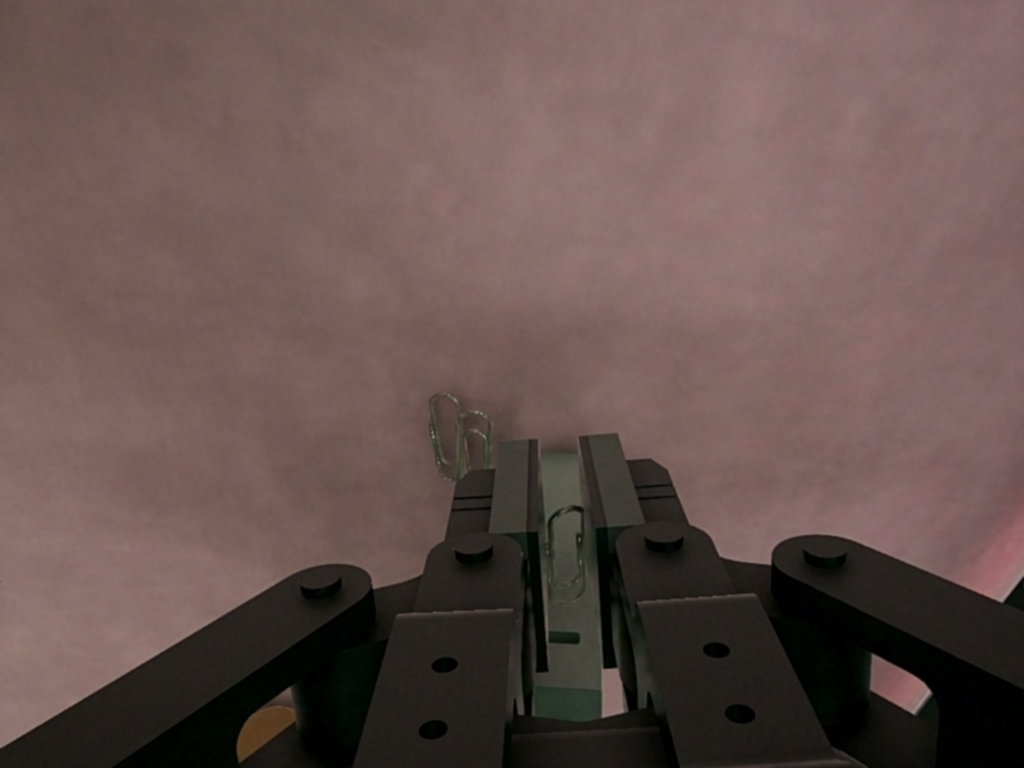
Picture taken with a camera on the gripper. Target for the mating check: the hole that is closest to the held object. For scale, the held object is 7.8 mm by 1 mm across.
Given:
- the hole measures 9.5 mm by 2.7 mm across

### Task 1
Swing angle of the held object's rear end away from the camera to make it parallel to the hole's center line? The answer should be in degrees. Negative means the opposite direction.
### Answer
3
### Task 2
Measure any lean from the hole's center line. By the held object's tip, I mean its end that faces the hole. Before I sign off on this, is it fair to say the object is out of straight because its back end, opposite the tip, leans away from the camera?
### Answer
No
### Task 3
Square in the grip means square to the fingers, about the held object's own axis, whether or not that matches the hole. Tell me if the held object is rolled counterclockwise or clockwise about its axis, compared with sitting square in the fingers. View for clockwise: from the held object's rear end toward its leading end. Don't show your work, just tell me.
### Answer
Counterclockwise
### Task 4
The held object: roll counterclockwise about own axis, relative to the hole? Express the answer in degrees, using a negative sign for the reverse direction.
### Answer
25
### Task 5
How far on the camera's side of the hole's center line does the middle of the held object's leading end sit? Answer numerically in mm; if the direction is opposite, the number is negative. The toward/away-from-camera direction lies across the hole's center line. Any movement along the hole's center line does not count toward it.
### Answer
0
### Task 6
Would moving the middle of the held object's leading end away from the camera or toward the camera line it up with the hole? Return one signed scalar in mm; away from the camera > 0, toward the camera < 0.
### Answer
0
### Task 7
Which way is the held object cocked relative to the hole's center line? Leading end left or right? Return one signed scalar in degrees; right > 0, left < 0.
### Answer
1
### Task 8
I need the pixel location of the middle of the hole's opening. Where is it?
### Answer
x=555, y=637
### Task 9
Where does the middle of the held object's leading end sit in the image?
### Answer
x=568, y=603
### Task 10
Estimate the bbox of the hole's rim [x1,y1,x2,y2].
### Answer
[531, 630, 580, 644]
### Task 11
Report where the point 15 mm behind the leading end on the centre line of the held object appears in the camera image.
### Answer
x=566, y=556
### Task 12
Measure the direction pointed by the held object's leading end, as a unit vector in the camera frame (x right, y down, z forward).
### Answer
[0.07, 0.71, 0.70]
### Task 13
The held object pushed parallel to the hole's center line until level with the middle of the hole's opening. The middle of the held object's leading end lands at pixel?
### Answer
x=569, y=635
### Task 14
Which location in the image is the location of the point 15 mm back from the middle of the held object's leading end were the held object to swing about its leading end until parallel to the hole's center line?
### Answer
x=567, y=552
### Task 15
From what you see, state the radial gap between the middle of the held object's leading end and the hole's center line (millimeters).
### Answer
3
